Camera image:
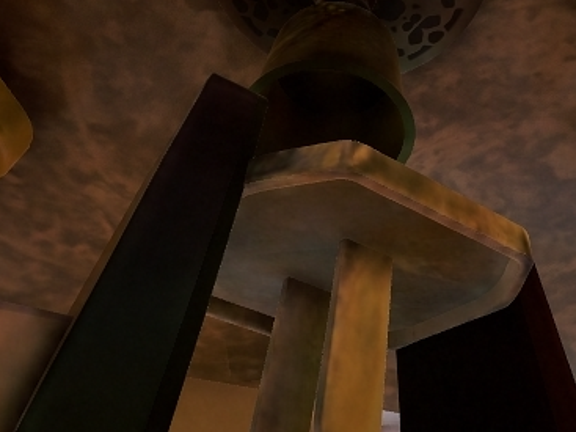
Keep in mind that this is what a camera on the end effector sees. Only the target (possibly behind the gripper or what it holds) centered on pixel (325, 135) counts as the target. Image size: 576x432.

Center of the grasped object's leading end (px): [337, 257]
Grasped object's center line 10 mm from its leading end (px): [322, 353]
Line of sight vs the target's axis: 41°
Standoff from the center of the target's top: 23.7 mm
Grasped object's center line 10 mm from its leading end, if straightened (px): [330, 347]
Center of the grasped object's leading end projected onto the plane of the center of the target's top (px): [346, 127]
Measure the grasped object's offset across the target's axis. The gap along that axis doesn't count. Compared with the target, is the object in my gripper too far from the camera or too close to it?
It's too close to the camera.
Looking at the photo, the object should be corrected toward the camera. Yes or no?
No
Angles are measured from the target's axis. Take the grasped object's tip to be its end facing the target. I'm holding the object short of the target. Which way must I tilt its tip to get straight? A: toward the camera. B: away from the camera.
B
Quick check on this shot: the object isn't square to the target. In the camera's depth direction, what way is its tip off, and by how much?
Toward the camera, 10°
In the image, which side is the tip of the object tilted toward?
Right
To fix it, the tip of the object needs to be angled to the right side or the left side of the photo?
It needs to be angled to the left side.
